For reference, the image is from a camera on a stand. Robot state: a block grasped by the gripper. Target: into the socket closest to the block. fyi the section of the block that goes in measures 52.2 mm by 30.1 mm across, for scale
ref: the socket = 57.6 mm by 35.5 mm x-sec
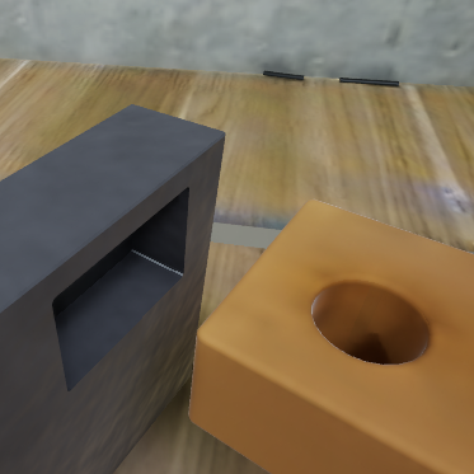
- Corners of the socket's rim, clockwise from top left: (51, 300), (193, 182), (183, 276), (62, 398)
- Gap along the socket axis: 31.3 mm
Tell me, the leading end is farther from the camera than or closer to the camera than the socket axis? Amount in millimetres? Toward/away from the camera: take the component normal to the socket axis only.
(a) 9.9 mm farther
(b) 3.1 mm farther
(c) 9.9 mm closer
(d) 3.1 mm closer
c
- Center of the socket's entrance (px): (130, 285)
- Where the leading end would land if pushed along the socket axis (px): (132, 246)
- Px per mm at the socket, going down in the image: 3.8
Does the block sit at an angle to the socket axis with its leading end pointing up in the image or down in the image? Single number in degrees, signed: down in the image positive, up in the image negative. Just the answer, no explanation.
-1
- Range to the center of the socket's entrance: 13.8 cm
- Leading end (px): (249, 302)
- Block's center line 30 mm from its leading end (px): (399, 376)
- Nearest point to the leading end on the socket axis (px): (239, 343)
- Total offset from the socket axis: 13.5 mm
